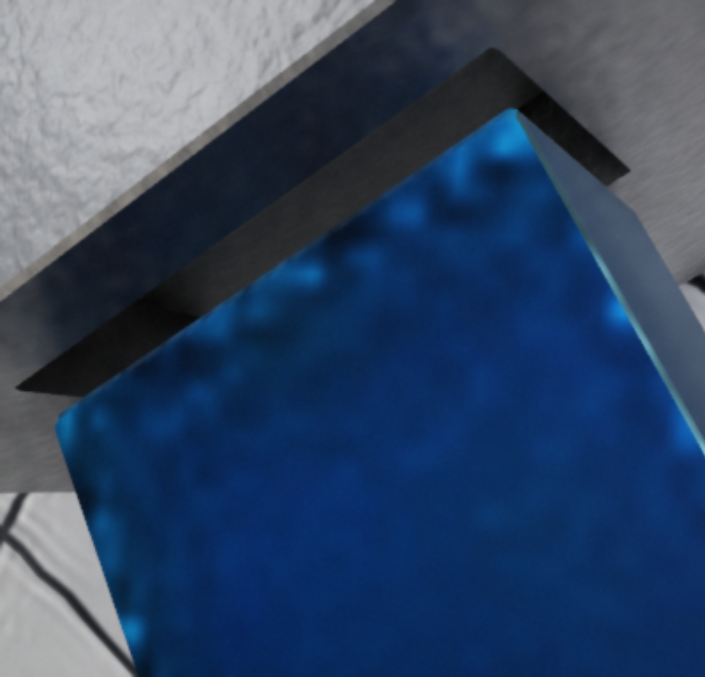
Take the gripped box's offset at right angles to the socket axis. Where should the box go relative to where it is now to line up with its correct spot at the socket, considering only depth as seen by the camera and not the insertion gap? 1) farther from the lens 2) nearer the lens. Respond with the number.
2
